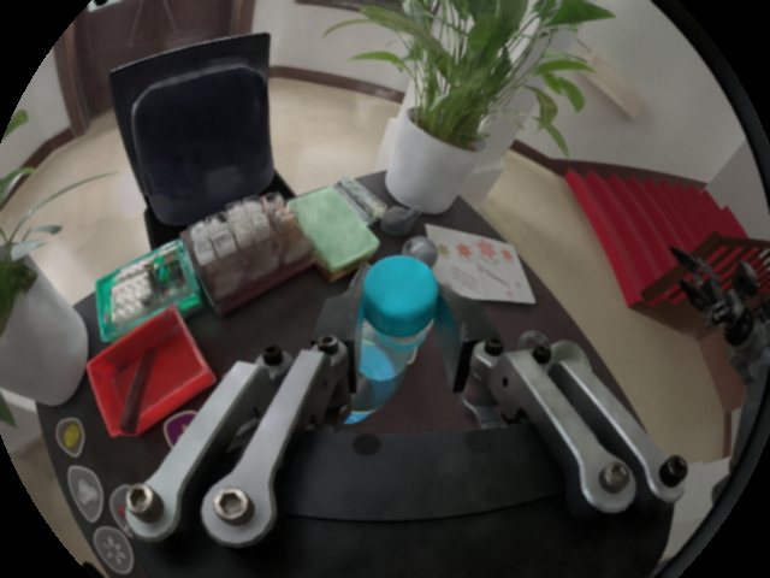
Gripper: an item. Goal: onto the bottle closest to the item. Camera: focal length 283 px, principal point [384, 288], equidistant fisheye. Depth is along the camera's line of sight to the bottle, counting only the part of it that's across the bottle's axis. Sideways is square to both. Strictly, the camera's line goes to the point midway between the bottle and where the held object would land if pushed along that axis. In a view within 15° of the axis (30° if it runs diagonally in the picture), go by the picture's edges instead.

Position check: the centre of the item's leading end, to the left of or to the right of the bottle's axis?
Left

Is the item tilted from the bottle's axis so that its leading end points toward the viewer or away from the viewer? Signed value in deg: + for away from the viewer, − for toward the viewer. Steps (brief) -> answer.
Leading end at [398, 304]
10 mm back along its center line: [400, 293]
If it were straight, that would be at [406, 293]
The difference has a component of 2.8 px toward the viewer
At about 1.95 px/mm, that's 2.8 / 1.95 = 1.4 mm
Its tail end leans asin(1.4 / 10) = 8° that way, so its leading end points away from the viewer
Answer: 8

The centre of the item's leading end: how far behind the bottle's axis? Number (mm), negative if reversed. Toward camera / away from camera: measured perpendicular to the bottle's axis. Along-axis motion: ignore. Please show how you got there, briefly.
Leading end at [398, 304], bottle at [411, 310]
Gap along the axis ≈ 8.3 mm
Pushed straight on, it lands at [393, 312]
Its miss has a component of 12.6 px toward the viewer
Scale that way ≈ 1.76 px/mm
Offset = 12.6 / 1.76 = 7.2 mm
Answer: -7.2

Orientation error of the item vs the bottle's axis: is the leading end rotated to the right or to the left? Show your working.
Leading end at [398, 304]
10 mm back along its center line: [400, 293]
If it were straight, that would be at [406, 293]
The difference has a component of 5.0 px to the left
At about 2.42 px/mm, that's 5.0 / 2.42 = 2.1 mm
Its tail end leans asin(2.1 / 10) = 12° that way, so its leading end points to the right
Answer: Right

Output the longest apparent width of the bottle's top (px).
50 px

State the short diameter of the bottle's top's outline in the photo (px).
41 px

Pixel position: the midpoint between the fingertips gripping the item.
[397, 285]

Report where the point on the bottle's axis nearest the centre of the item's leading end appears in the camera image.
[417, 302]

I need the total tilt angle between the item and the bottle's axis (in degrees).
15 degrees
